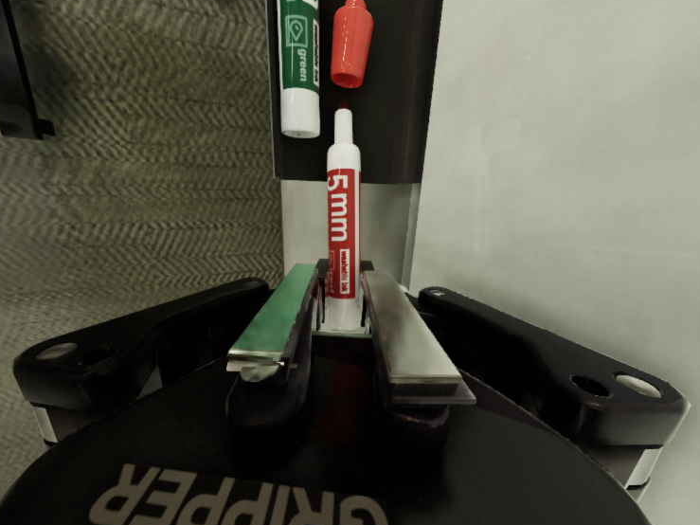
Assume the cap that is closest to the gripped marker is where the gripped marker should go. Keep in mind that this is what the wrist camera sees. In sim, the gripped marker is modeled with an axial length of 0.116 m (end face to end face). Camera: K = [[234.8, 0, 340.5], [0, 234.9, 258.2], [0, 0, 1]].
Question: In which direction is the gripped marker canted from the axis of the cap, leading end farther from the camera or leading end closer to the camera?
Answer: farther
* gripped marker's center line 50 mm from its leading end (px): [344, 202]
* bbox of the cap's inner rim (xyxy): [332, 73, 360, 87]
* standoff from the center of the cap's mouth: 7.5 mm
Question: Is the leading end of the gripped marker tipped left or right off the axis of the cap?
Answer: left
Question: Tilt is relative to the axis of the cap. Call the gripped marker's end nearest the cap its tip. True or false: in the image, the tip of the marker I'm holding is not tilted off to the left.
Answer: False
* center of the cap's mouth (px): [346, 80]
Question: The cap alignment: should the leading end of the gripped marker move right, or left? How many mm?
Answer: right, 0.2 mm
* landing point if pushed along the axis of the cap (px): [345, 85]
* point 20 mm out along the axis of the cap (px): [340, 126]
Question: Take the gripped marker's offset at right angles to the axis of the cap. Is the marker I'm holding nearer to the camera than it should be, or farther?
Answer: It's farther than it should be.
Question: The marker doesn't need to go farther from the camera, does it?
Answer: No, it doesn't.
